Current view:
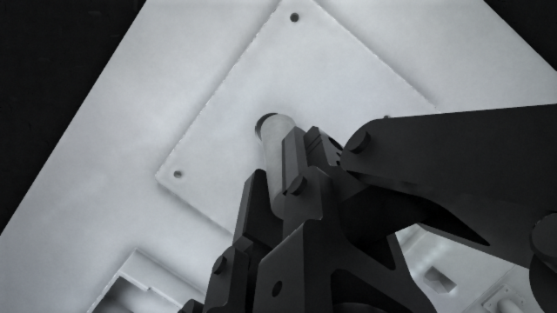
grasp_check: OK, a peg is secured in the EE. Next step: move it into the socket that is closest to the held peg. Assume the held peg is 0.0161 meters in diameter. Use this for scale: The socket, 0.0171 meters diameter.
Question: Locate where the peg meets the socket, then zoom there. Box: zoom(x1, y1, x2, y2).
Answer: zoom(220, 60, 320, 160)
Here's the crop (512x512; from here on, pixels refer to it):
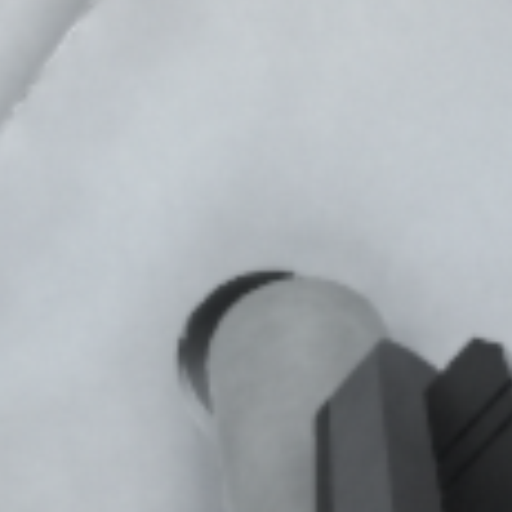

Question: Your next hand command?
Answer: Swing the peg's tail end 7° to the left and 18° toward the top of the picture, pivoting on its leading end. Move the peg 3 mm to the left and 2 mm toward the bottom of the picture. Then guide it straight in.
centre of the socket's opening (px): (271, 366)
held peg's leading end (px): (299, 358)
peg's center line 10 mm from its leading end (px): (312, 416)
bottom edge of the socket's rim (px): (272, 457)
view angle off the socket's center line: 11°
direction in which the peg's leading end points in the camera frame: [-0.11, -0.55, 0.83]
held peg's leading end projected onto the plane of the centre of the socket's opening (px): (300, 342)
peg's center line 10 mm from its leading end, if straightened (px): (297, 381)
